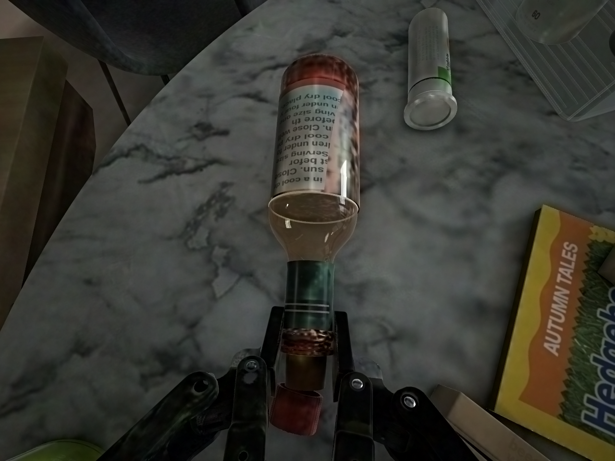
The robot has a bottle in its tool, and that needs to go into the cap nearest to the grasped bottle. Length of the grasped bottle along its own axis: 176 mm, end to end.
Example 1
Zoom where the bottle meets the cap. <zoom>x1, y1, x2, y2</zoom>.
<zoom>210, 200, 430, 420</zoom>
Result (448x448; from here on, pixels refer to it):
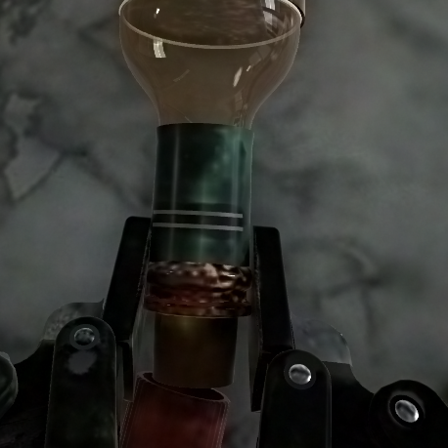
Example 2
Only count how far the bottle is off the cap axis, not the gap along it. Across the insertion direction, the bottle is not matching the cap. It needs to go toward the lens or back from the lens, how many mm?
Back from the lens, 4.7 mm.
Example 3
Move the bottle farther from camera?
Yes
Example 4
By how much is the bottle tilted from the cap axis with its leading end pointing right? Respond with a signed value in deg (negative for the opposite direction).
+11.6
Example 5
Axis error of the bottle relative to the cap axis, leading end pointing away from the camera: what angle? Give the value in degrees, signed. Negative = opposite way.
+2.8
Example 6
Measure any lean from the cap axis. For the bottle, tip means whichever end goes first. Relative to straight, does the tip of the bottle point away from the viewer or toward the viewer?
away
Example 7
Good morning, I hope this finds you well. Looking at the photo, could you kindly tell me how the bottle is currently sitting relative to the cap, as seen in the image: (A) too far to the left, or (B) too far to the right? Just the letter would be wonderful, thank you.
B
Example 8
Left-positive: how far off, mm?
-1.9 mm
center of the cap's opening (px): (183, 386)
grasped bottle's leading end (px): (192, 379)
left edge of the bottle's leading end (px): (152, 376)
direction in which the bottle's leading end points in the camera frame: [-0.05, 0.96, -0.28]
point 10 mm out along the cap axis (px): (193, 342)
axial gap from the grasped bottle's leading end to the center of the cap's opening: 2.7 mm
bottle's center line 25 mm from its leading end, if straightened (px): (218, 270)
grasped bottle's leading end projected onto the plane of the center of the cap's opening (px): (189, 392)
